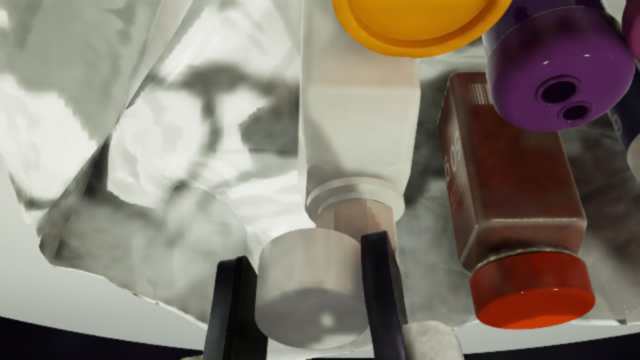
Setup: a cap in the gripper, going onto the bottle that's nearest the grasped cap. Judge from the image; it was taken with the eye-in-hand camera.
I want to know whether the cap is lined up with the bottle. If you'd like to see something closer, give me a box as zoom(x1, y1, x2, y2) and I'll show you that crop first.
zoom(210, 20, 550, 360)
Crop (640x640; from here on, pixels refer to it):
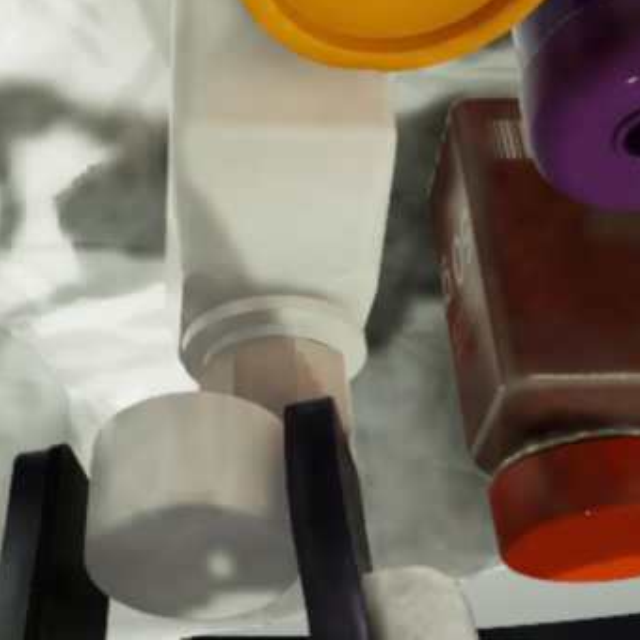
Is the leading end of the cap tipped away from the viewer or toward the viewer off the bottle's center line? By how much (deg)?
12° away
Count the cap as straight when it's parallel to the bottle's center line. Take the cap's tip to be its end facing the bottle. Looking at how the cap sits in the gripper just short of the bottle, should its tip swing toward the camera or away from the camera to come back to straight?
Its tip should swing 12° toward the camera.
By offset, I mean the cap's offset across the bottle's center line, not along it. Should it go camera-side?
No.
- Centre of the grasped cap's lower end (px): [194, 459]
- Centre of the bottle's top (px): [278, 456]
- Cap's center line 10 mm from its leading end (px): [194, 516]
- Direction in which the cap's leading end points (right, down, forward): [0.00, -0.69, 0.72]
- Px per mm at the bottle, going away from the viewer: 2.8
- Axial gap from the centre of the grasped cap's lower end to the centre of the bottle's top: 4 mm
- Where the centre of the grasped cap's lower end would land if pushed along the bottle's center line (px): [194, 435]
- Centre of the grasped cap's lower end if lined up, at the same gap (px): [279, 479]
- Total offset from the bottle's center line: 15 mm
